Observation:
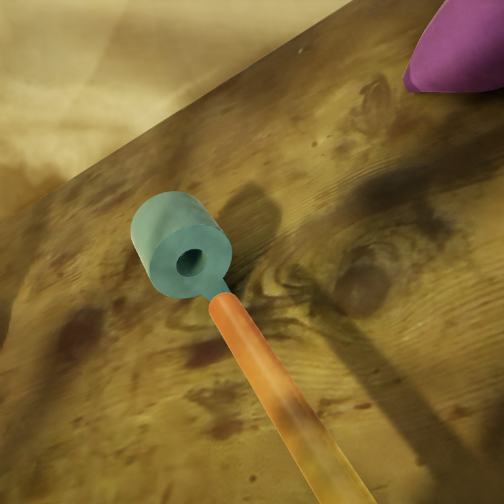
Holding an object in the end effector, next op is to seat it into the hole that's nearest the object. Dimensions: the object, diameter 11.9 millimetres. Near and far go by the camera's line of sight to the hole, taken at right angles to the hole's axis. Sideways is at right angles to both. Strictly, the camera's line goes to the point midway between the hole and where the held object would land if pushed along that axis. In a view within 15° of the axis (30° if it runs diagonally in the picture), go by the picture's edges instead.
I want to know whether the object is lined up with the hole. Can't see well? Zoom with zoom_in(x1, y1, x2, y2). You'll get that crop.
zoom_in(120, 200, 320, 400)
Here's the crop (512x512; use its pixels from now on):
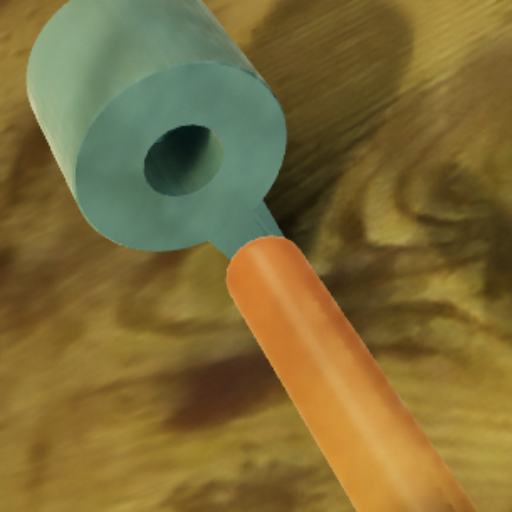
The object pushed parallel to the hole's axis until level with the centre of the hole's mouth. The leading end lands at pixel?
(186, 146)
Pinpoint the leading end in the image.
(258, 261)
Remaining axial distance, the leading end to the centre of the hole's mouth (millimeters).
32.4 mm
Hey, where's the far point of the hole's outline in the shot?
(201, 188)
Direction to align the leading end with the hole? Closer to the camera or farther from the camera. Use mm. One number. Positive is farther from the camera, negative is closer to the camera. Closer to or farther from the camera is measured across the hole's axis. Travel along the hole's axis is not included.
2.5
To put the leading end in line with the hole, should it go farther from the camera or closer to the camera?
farther
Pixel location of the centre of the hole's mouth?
(184, 161)
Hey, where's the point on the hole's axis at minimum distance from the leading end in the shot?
(255, 277)
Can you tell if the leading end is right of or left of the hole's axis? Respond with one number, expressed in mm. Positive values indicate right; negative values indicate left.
1.6
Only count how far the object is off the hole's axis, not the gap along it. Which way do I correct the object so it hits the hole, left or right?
left
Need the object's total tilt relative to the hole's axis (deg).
0.7°
